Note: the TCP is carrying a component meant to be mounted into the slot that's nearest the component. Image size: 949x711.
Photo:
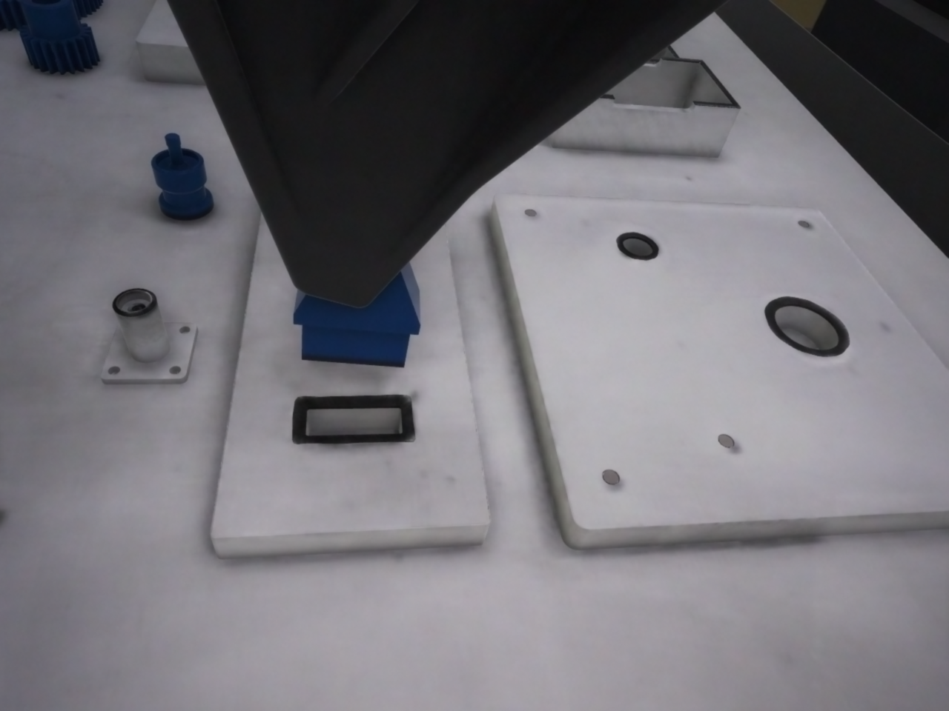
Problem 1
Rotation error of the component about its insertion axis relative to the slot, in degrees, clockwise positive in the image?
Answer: +3
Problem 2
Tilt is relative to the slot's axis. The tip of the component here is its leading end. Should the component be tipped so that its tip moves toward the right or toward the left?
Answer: Its tip should move toward the right.
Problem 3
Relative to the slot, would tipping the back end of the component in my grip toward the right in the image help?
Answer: No
